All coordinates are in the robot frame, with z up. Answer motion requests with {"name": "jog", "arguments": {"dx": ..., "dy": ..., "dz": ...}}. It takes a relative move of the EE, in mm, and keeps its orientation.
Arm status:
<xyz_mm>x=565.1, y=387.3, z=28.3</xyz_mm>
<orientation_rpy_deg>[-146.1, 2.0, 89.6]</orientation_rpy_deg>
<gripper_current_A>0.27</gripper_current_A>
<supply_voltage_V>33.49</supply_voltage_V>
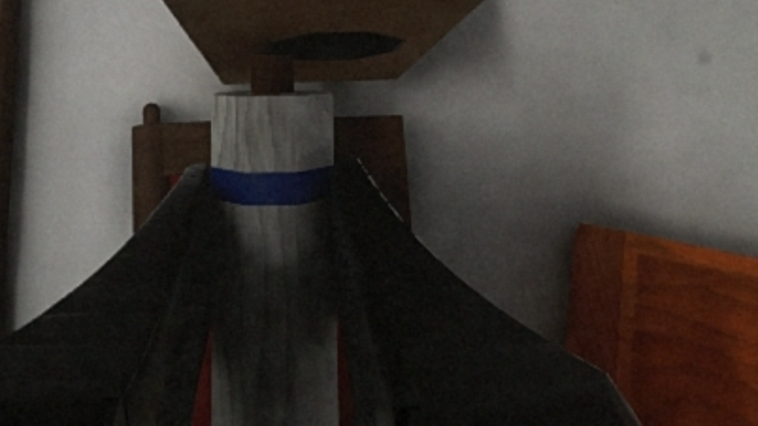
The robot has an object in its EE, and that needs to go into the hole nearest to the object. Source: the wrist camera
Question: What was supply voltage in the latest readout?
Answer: 33.49 V
